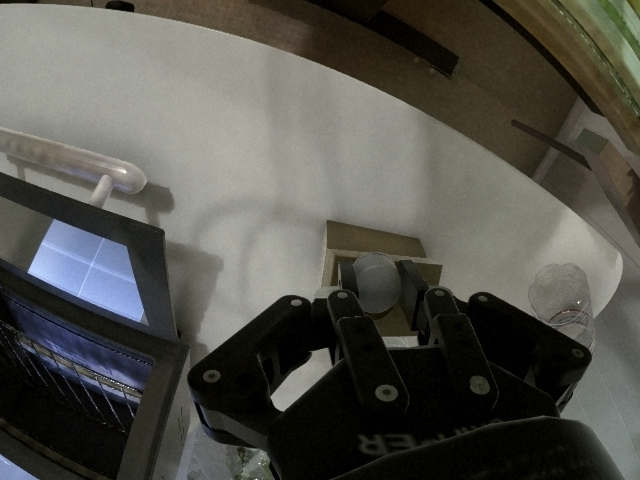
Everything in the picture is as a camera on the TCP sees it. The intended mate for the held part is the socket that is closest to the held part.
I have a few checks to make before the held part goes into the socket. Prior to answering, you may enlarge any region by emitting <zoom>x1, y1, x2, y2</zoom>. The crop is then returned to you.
<zoom>280, 180, 440, 340</zoom>
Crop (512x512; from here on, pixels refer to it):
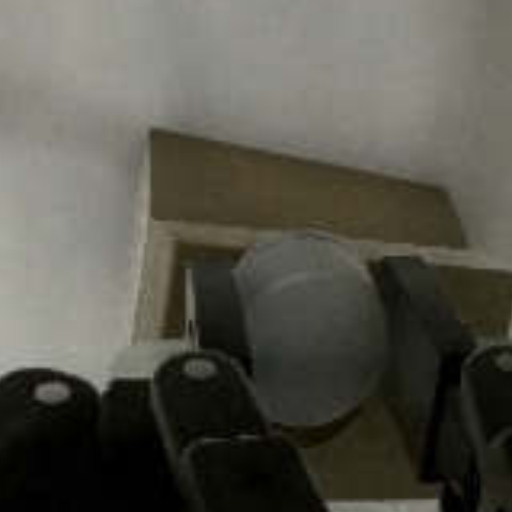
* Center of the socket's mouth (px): x=309, y=375
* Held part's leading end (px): x=298, y=307
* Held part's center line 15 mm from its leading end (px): x=310, y=347
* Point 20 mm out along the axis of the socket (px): x=351, y=413
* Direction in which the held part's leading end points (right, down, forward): [0.02, -0.32, 0.95]
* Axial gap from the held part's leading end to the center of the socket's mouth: 8.6 mm
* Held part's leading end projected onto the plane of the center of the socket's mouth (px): x=281, y=295
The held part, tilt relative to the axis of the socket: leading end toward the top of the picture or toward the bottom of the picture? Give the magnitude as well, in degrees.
Up, 9 degrees
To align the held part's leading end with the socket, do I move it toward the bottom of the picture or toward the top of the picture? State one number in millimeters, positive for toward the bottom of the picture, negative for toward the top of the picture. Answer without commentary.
16.3
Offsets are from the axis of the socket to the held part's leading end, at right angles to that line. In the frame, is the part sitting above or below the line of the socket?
Above
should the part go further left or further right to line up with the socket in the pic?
further right
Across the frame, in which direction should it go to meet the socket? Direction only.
right
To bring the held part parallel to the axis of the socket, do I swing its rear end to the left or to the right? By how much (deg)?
Right, 13 degrees
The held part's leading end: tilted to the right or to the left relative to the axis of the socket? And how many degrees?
Right, 13 degrees
